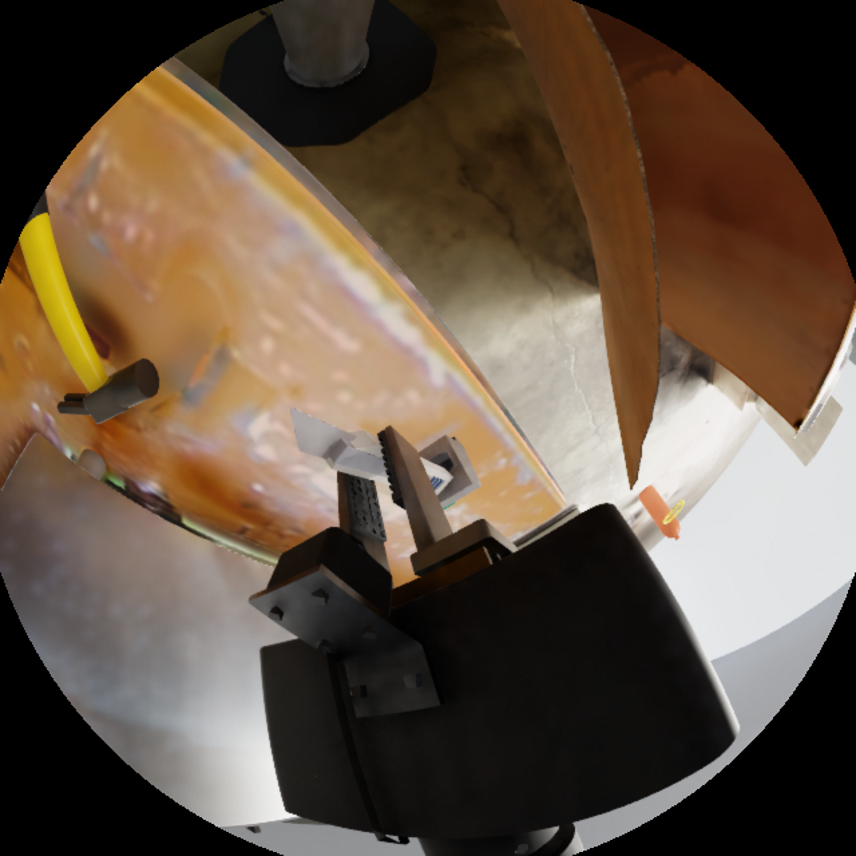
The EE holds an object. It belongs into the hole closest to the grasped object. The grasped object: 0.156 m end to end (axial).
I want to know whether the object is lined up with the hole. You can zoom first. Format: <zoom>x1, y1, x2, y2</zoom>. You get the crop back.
<zoom>380, 420, 520, 560</zoom>
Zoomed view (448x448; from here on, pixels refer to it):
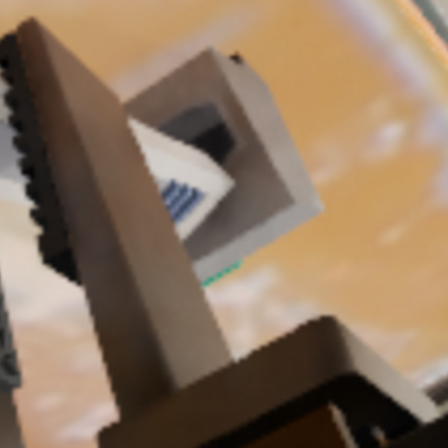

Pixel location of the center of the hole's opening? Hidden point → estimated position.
(188, 146)

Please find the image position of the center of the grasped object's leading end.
(193, 198)

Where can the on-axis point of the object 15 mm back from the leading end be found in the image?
(171, 191)

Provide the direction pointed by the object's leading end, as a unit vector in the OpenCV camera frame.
[0.37, 0.27, 0.89]

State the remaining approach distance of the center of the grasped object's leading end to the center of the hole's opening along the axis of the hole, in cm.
Unclear from this far: roughly 0 to 1.4 cm. A closer look would help.

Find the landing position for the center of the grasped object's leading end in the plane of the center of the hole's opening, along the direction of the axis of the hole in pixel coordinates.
(195, 198)

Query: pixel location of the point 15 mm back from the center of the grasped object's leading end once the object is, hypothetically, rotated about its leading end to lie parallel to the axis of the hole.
(169, 193)

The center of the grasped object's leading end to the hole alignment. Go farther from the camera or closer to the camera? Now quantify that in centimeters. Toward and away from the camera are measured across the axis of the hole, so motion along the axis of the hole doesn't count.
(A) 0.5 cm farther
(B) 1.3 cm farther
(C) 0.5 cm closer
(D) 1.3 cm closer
A

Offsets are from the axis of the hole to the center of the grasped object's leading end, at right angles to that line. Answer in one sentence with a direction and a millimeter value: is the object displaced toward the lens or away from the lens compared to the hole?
It is displaced 5 mm toward the lens.

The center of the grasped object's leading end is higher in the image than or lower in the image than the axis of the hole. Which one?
Lower
